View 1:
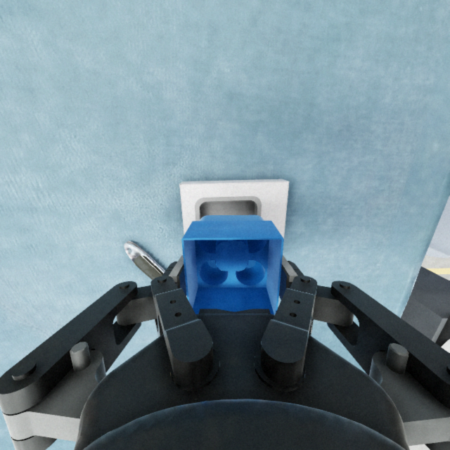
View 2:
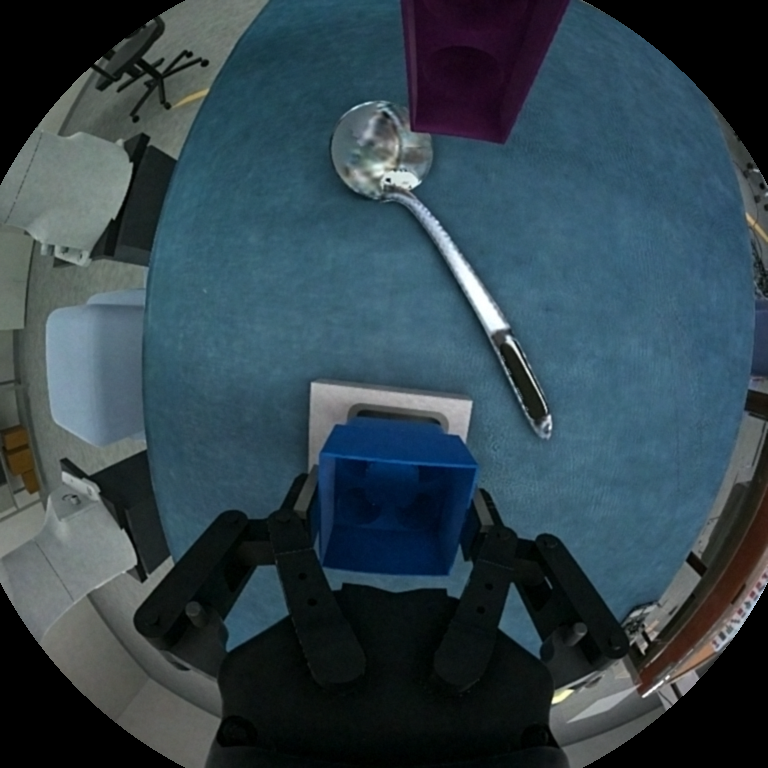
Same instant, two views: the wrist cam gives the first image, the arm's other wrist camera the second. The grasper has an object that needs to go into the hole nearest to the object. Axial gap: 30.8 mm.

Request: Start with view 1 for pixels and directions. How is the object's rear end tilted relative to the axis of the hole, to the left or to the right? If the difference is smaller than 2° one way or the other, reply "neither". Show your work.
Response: Leading end at (231, 245)
50 mm back along its center line: (232, 275)
If it were straight, that would be at (239, 276)
The difference has a component of 6.8 px to the left
At about 1.44 px/mm, that's 6.8 / 1.44 = 4.7 mm
Its rear end leans asin(4.7 / 50) = 5° that way, so its leading end points to the right
Answer: Left
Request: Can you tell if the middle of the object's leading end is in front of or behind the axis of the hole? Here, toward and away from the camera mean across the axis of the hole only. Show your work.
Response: View 1: leading end at (231, 245), hole at (228, 228)
View 2: leading end at (391, 467), hole at (393, 455)
Let g be the gap along the axis, d the offset away from view 1's camera, and s the offset to the right in view 1
s ≈ -1.5 mm
In view 1 it looks 15.9 mm out along the axis: 0.36 g + 0.93 d + 0.01 s = 15.9
In view 2 it looks 7.2 mm out along the axis: 0.39 g - 0.87 d + 0.29 s = 7.2
Solving: g = 31.0 mm, d = 5.1 mm
Answer: Behind
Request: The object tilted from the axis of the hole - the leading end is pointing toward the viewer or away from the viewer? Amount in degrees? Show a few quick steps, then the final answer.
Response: If it were straight, the object would be seen about 26° from end-on
It's seen about 25° from end-on
Its rear end leans 26 - 25 = 1° toward the viewer, so its leading end points away from the viewer
Answer: 1° away
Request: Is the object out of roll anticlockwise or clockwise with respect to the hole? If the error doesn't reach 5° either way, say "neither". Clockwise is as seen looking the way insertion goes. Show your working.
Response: Across its leading end, its midline runs from (200, 245) to (263, 245)
Matched to the hole, that would run from (200, 245) to (263, 245)
So it's rolled about 0°
Answer: neither
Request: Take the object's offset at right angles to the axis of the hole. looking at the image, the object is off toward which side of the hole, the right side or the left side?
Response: the left side
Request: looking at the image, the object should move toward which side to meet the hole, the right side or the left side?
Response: the right side
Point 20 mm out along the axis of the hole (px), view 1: (230, 235)
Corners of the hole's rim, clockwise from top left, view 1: (198, 201), (257, 199), (255, 252), (201, 255)
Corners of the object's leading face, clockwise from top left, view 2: (344, 414), (448, 424), (432, 510), (339, 503)
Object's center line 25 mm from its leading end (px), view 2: (391, 488)
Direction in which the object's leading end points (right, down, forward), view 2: [0.01, -0.18, 0.98]
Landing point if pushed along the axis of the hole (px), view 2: (395, 448)
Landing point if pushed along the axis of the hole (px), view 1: (228, 233)
